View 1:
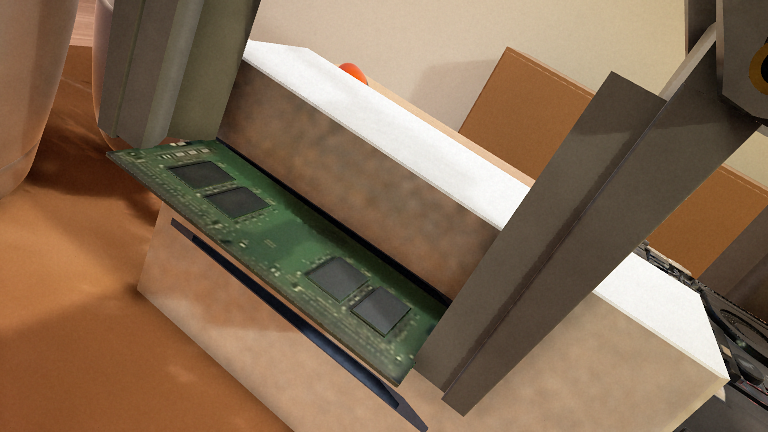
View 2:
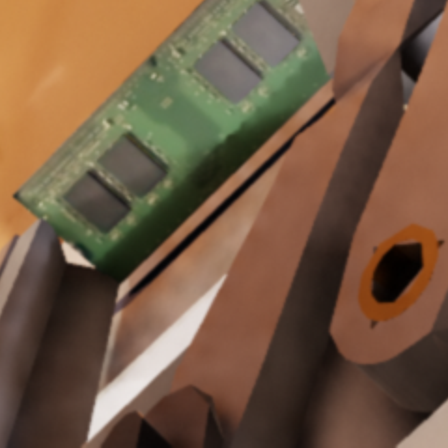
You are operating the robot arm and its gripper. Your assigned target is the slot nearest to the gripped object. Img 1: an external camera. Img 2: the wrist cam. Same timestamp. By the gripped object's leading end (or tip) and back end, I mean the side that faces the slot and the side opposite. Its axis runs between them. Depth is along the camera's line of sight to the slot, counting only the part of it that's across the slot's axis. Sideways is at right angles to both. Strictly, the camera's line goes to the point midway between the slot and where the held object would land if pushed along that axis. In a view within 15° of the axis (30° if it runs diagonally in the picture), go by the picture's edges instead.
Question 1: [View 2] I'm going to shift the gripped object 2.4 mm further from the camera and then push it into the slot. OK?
Yes. It's already straight, so go ahead.
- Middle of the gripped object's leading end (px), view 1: (323, 219)
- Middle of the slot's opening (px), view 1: (332, 224)
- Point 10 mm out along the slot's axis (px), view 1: (308, 235)
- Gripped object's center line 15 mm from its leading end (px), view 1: (283, 237)
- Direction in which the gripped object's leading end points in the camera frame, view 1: [0.43, -0.23, 0.87]
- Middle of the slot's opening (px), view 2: (254, 178)
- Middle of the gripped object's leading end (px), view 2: (240, 166)
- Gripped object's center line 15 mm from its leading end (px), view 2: (185, 117)
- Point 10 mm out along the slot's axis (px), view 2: (218, 145)
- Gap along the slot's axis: 4.6 mm
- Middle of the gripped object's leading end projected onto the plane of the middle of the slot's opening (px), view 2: (256, 182)
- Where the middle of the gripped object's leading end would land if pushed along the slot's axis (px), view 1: (334, 215)
